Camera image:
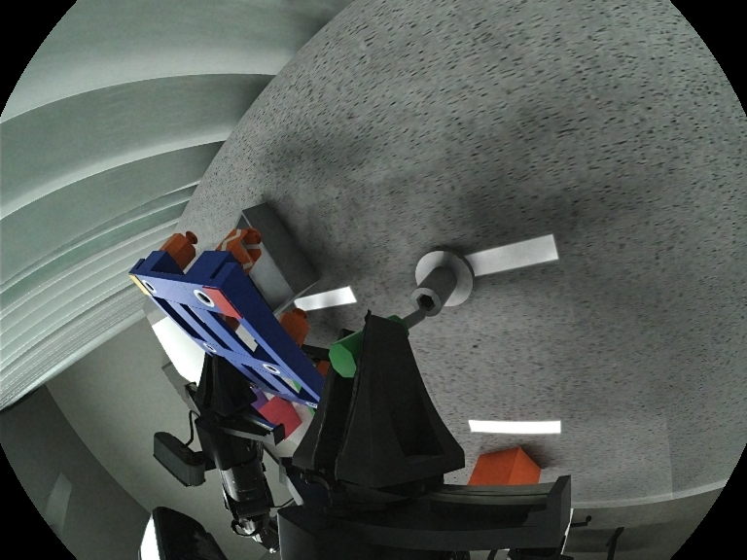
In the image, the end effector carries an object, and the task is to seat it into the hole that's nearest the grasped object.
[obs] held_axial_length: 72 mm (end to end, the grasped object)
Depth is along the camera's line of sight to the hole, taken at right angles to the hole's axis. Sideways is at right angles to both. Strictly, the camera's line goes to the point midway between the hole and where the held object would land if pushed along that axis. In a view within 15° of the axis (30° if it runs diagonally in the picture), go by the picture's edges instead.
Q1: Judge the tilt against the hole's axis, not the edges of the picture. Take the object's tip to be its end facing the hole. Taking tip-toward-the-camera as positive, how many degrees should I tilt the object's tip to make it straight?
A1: 7 degrees
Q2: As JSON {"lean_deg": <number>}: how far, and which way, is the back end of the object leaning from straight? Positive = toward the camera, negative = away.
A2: {"lean_deg": 7}
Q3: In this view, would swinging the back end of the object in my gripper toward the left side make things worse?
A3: Yes
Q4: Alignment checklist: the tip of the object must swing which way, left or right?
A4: left
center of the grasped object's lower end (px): [425, 311]
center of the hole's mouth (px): [425, 302]
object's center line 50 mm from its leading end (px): [374, 342]
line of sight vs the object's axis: 35°
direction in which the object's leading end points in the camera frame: [0.63, -0.21, 0.75]
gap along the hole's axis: 9.6 mm
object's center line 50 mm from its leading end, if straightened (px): [384, 363]
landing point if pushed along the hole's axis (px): [431, 304]
